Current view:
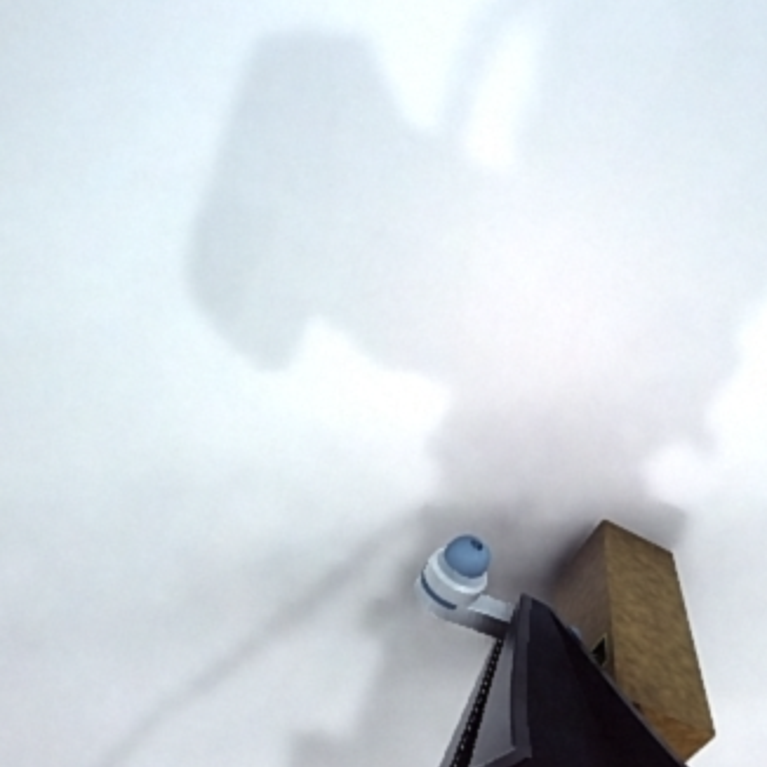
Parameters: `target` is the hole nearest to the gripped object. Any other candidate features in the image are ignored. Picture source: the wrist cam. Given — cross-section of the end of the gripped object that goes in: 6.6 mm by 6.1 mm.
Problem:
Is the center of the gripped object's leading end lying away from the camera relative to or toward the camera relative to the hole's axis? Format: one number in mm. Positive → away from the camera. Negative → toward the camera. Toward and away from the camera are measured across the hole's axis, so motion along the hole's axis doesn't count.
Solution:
-2
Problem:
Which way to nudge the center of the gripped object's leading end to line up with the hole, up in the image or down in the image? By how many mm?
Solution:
0 mm
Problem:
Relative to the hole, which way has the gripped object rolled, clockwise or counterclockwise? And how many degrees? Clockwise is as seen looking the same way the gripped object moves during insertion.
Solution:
Unclear from this view: probably between 5° clockwise and 34° counterclockwise. I'd look again from closer, or from another side.
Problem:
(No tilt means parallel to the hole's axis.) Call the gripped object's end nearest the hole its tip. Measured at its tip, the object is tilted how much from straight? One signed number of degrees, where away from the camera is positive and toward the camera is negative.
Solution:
+3°
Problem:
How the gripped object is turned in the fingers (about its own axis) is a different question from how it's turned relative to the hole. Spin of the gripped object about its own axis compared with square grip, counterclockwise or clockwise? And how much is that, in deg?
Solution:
Unclear from this view: somewhere between 10° clockwise and 28° counterclockwise. I'd look again from closer, or from another side.
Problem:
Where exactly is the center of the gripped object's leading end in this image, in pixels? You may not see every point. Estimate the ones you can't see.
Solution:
(574, 647)
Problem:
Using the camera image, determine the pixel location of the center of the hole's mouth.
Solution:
(598, 656)
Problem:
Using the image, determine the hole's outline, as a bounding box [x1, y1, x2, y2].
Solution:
[590, 636, 606, 677]
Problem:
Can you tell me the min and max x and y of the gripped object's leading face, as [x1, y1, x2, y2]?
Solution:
[567, 629, 582, 665]
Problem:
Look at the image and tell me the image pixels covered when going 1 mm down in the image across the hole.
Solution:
4.3
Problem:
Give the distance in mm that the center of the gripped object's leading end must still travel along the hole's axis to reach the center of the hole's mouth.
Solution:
8 mm
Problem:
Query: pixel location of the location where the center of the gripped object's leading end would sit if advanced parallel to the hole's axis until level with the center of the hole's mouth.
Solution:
(600, 658)
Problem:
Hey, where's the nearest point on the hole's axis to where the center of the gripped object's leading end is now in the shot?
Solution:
(572, 645)
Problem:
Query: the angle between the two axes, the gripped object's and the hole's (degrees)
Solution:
3
